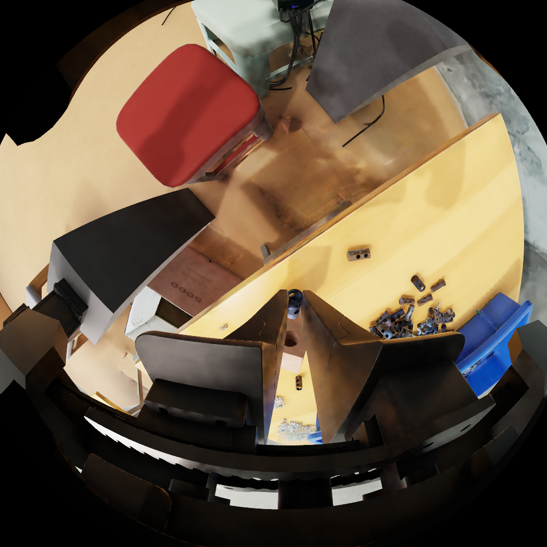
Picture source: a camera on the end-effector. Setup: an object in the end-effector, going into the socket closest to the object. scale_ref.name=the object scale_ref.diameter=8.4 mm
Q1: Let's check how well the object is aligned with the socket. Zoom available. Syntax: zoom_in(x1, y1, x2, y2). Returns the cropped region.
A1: zoom_in(240, 270, 350, 380)
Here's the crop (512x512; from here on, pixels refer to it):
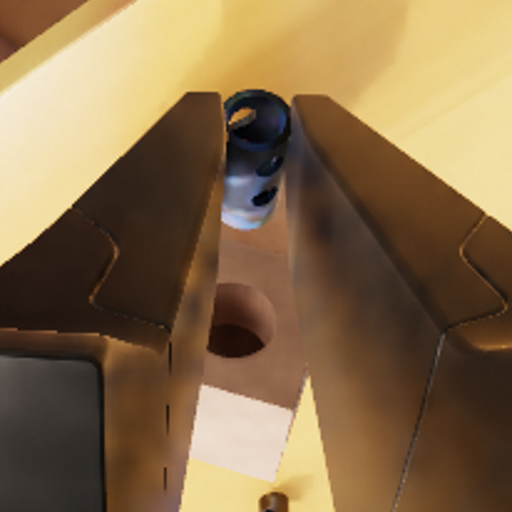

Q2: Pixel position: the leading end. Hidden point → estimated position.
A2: [244, 201]

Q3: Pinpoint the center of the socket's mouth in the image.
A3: [231, 319]

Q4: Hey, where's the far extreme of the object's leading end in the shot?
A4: [248, 173]

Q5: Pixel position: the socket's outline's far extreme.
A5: [236, 282]

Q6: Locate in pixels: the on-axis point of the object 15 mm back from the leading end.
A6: [254, 134]

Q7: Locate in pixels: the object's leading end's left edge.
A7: [211, 197]

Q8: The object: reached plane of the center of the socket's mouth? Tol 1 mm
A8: No

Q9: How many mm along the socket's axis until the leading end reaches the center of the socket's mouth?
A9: 14 mm

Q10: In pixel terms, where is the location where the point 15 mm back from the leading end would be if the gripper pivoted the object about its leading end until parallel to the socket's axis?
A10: [253, 119]

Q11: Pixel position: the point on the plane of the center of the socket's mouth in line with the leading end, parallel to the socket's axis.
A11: [237, 264]

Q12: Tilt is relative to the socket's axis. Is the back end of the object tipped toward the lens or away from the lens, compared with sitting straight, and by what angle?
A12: Toward the lens, 8°

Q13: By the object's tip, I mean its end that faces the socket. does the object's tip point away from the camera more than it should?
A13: yes

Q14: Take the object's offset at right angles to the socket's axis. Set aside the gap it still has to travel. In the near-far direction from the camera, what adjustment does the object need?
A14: Move it nearer the camera.

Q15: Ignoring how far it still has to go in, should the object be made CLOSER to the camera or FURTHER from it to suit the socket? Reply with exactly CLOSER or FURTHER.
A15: CLOSER
